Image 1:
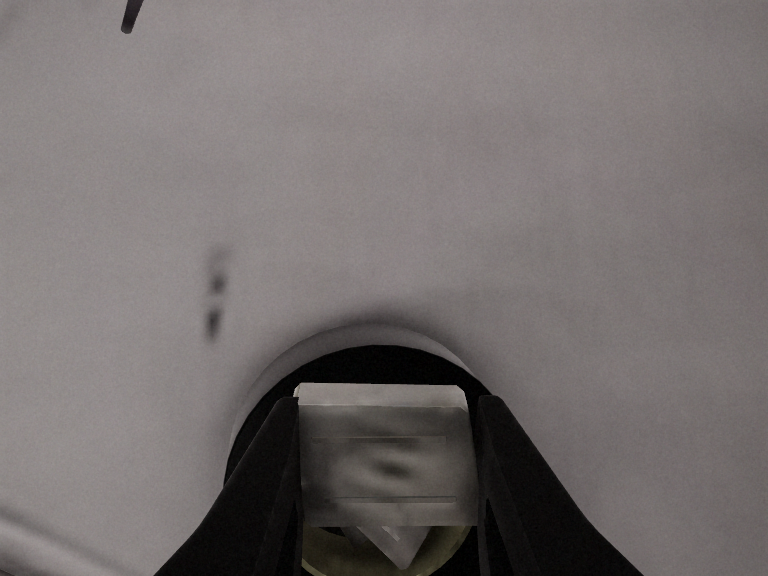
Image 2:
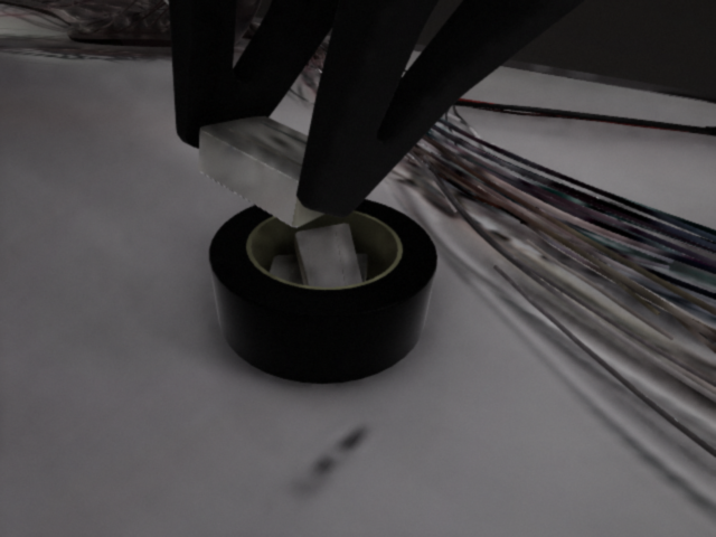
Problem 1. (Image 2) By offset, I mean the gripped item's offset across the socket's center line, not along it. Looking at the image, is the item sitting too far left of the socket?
Yes

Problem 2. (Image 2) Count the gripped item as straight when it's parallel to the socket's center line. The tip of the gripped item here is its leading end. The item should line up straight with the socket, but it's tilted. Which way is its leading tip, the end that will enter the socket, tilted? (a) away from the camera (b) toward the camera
b

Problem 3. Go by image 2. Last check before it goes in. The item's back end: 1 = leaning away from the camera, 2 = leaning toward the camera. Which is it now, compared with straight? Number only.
1

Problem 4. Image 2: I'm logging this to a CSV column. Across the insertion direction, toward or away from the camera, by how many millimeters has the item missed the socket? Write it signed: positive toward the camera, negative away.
14.1

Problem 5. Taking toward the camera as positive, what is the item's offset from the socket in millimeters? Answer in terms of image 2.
14.1 mm

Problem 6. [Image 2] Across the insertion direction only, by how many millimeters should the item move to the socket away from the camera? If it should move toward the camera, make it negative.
+14.1 mm

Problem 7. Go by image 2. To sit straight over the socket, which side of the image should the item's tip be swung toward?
Right

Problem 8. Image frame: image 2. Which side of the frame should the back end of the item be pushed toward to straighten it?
Left

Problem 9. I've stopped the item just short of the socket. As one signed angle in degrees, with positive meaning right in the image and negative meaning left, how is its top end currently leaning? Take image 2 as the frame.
10°
